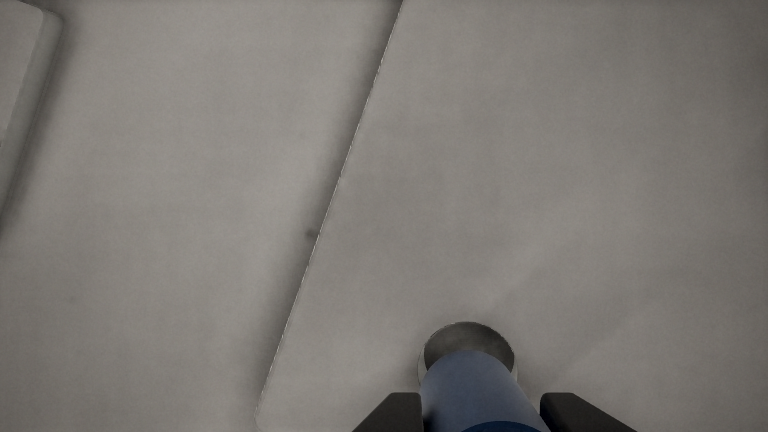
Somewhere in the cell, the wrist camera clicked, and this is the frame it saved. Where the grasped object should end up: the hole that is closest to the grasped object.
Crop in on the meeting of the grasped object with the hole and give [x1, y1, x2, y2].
[370, 262, 540, 432]
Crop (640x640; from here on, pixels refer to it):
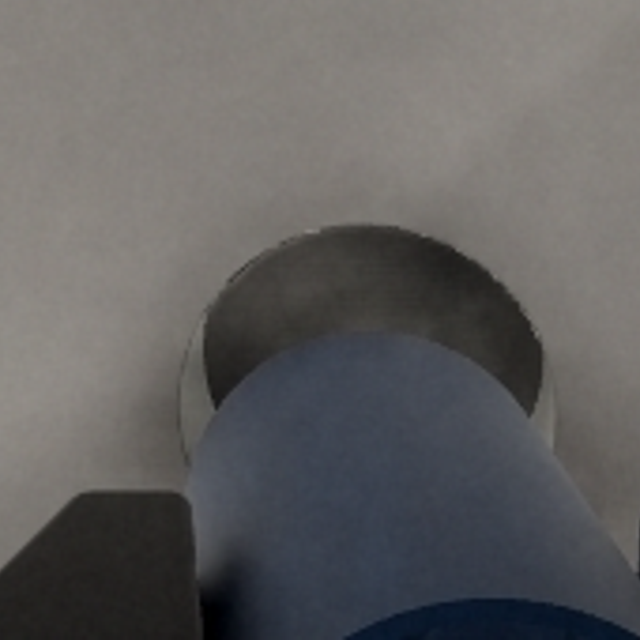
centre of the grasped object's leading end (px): (370, 514)
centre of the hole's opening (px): (366, 412)
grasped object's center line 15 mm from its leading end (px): (396, 593)
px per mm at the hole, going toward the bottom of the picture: 22.1
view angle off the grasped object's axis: 12°
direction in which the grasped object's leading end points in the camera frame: [0.04, 0.03, 1.00]
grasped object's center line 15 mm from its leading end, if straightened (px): (361, 610)
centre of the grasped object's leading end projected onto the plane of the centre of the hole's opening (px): (372, 487)
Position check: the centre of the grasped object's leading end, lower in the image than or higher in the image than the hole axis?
lower
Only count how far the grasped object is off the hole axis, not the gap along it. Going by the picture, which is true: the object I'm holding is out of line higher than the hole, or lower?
lower
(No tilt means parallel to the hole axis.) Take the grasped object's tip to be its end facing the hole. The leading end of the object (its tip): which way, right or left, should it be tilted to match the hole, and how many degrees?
Right, 5°
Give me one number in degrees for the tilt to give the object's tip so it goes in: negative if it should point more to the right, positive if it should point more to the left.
-5°
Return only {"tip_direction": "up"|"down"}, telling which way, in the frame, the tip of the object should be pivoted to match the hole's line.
{"tip_direction": "up"}
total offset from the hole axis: 3.4 mm
